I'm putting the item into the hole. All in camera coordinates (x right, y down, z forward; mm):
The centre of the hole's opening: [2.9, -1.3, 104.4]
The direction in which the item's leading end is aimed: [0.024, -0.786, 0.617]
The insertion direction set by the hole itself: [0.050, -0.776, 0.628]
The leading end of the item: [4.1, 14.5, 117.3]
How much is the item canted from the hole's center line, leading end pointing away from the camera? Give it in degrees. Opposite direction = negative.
-1

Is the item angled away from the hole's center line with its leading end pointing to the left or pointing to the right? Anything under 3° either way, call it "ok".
ok

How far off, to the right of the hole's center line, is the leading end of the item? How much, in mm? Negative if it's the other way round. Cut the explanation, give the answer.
1.4

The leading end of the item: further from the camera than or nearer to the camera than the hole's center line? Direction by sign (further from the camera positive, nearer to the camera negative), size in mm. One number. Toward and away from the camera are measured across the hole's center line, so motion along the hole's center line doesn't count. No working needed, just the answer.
19.9
